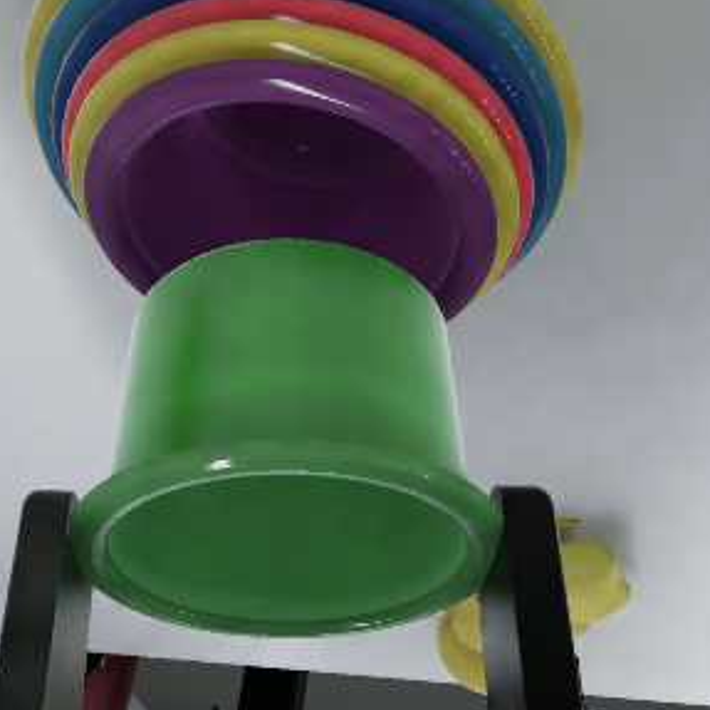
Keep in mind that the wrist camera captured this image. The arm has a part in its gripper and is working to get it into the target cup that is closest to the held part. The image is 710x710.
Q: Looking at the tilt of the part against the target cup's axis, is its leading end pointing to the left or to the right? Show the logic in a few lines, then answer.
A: Leading end at (289, 330)
30 mm back along its center line: (288, 517)
If it were straight, that would be at (255, 515)
The difference has a component of 32.4 px to the right
At about 7.72 px/mm, that's 32.4 / 7.72 = 4.2 mm
Its rear end leans asin(4.2 / 30) = 8° that way, so its leading end points to the left
So: left

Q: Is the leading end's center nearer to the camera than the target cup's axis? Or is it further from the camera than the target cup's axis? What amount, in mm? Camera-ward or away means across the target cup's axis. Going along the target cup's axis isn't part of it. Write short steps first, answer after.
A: Leading end at (289, 330), target cup at (286, 240)
Gap along the axis ≈ 9.3 mm
Pushed straight in, it lands at (299, 281)
Its miss has a component of 37.3 px further from the camera
Scale that way ≈ 4.43 px/mm
Offset = 37.3 / 4.43 = 8.4 mm
So: 8.4 mm further

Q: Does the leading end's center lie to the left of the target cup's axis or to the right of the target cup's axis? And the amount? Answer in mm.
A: 3.0 mm right
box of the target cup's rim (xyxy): [115, 104, 460, 342]
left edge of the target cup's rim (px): (114, 206)
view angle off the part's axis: 53°
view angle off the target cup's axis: 49°
